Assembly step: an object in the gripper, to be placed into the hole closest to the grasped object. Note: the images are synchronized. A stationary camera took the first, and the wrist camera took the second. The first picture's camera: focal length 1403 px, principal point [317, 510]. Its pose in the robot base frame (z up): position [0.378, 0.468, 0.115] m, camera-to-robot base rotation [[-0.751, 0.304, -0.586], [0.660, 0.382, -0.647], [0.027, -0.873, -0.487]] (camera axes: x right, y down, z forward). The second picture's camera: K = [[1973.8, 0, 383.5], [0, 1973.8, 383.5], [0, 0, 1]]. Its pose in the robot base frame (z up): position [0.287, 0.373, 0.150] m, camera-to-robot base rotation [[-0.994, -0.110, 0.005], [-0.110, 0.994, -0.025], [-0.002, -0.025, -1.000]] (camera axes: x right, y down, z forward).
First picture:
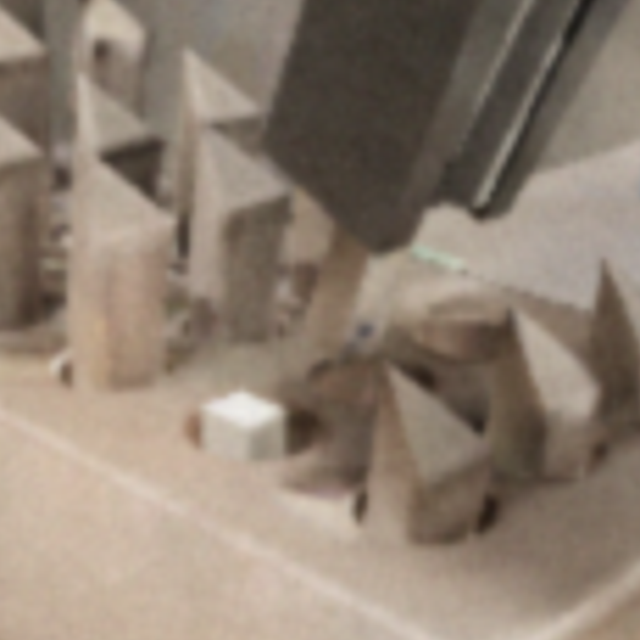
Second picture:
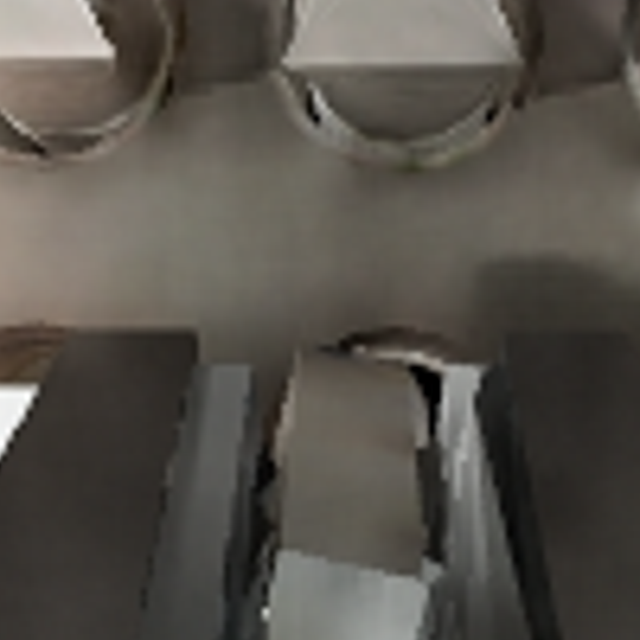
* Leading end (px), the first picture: [342, 345]
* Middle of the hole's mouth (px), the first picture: [371, 378]
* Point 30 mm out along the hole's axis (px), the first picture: [386, 75]
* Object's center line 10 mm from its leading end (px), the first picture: [370, 260]
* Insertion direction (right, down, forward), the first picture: [-0.03, 0.87, 0.49]
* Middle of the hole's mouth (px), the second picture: [394, 467]
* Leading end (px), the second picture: [349, 417]
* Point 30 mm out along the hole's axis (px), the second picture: [397, 483]
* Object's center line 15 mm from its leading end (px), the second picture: [349, 530]
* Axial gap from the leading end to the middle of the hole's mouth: 3.6 mm
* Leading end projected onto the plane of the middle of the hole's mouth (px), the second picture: [350, 417]
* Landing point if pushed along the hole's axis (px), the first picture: [341, 377]

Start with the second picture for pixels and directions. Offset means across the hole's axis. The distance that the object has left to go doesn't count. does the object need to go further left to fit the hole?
no

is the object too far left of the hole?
yes

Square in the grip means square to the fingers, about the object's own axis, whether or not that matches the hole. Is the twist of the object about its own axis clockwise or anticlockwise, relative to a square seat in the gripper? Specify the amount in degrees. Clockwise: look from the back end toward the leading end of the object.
Clockwise, 13°

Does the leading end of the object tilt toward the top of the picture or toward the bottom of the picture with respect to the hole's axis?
Up

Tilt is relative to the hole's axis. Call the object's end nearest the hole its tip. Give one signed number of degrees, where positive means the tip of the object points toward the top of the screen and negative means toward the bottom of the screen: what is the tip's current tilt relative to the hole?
17

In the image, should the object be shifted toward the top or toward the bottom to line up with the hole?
Toward the bottom

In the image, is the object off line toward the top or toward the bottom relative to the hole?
Toward the top

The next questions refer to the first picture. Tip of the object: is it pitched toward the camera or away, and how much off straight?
Away, 10°
